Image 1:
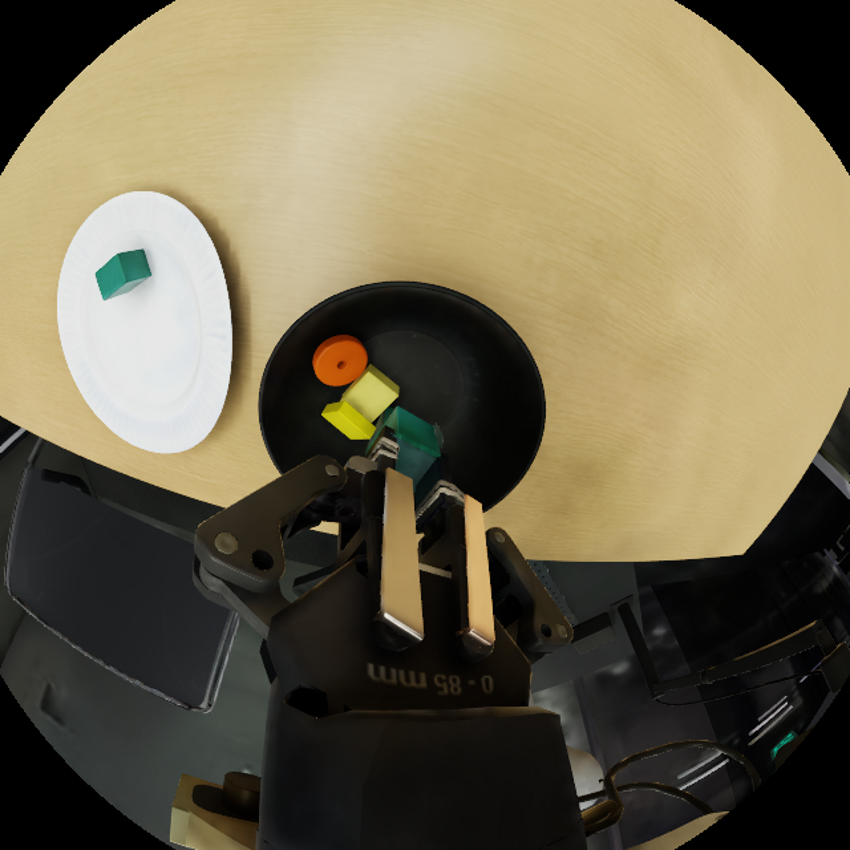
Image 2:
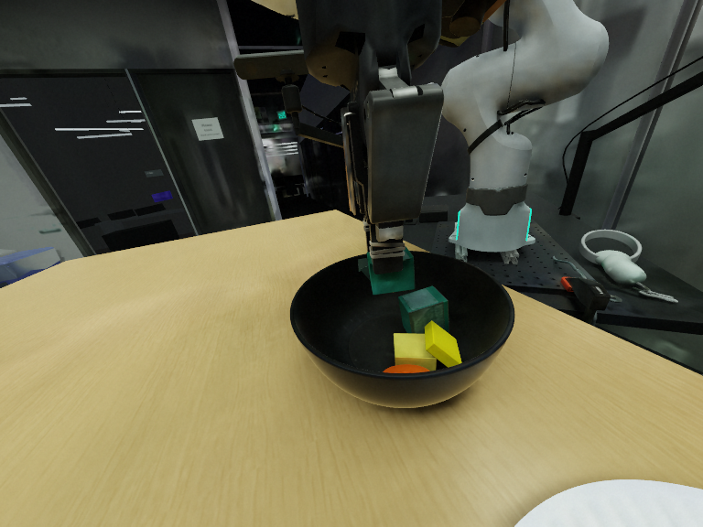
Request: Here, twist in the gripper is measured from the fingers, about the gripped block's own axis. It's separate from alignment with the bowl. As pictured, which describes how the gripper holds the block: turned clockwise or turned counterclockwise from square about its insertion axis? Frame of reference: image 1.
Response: It's held turned clockwise from square.
